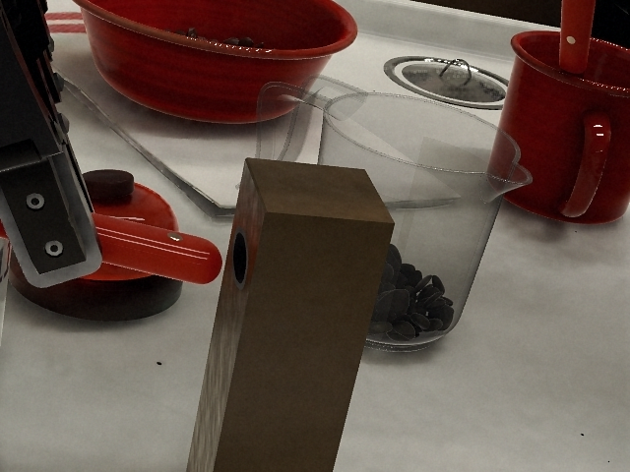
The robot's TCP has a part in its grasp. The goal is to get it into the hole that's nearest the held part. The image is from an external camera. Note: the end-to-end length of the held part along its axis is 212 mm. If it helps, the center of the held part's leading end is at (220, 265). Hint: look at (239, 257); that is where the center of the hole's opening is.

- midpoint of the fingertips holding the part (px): (60, 256)
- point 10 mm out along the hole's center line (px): (205, 254)
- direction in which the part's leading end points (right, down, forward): [0.91, 0.22, 0.34]
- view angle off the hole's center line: 78 degrees
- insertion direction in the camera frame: [0.96, 0.08, 0.27]
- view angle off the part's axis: 74 degrees
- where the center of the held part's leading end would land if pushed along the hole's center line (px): (236, 266)
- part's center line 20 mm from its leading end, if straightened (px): (151, 260)
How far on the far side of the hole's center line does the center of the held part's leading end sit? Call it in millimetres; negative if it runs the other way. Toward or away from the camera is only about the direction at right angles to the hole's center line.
+3.3
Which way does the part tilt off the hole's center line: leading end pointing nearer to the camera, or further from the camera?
further
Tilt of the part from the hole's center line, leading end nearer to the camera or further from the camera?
further
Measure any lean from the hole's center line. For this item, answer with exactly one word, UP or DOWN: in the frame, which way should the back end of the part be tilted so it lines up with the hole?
DOWN
